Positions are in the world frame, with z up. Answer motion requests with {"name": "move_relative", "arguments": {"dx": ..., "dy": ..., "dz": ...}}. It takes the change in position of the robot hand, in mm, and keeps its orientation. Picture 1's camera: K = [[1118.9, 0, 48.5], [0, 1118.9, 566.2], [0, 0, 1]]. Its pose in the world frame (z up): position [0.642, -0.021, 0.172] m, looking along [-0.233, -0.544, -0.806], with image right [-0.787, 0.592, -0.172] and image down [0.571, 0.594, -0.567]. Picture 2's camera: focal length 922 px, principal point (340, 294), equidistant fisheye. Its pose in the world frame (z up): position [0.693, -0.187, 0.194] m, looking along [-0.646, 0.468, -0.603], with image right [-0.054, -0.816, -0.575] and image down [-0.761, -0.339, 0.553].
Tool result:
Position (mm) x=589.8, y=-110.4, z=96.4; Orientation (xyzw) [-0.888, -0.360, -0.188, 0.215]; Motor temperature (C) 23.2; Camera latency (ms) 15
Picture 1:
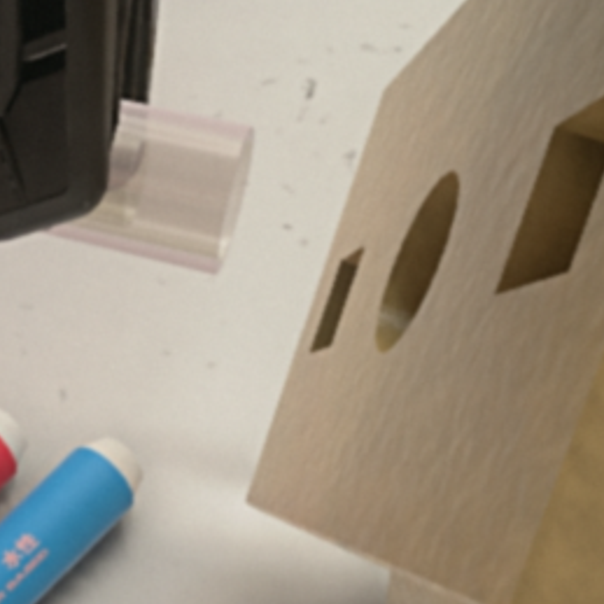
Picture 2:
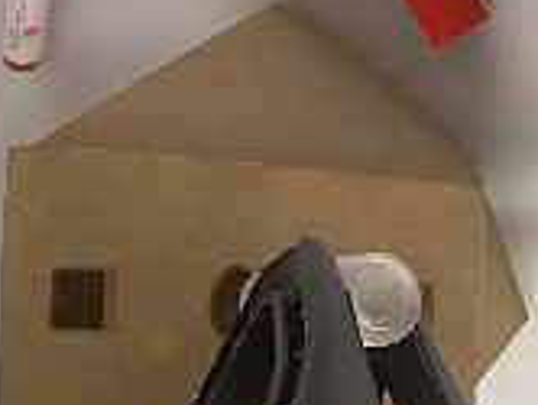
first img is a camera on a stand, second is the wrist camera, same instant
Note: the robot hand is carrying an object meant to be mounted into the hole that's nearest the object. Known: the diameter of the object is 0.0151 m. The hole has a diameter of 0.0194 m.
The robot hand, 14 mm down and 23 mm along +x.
{"name": "move_relative", "arguments": {"dx": 23.0, "dy": 0.0, "dz": -14.0}}
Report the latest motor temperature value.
23.2 C
